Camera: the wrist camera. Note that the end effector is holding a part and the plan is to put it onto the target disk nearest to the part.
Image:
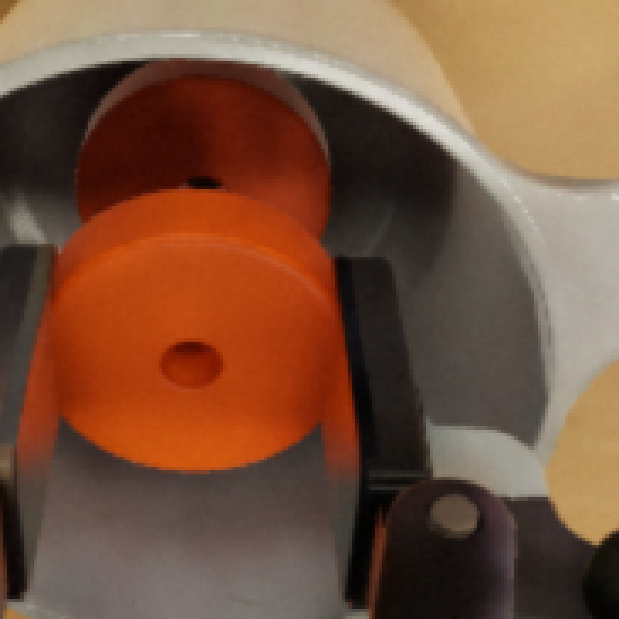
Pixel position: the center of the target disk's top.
[202, 197]
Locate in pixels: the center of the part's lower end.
[193, 311]
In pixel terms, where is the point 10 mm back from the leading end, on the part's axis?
[192, 365]
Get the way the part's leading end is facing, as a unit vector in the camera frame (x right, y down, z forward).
[-0.01, -0.59, 0.81]
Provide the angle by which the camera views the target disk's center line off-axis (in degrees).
29 degrees
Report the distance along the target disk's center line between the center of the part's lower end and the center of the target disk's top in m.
0.0287 m
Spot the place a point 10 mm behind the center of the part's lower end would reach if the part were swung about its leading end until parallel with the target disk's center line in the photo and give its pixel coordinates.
[189, 359]
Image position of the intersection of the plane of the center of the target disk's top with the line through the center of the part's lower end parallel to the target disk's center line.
[203, 198]
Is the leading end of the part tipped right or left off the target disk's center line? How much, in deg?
left, 2 degrees
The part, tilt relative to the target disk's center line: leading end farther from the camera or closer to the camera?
closer
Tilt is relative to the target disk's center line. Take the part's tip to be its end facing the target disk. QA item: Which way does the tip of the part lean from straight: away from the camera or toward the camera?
The tip leans 5° toward the camera.
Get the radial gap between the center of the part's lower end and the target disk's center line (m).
0.0002 m
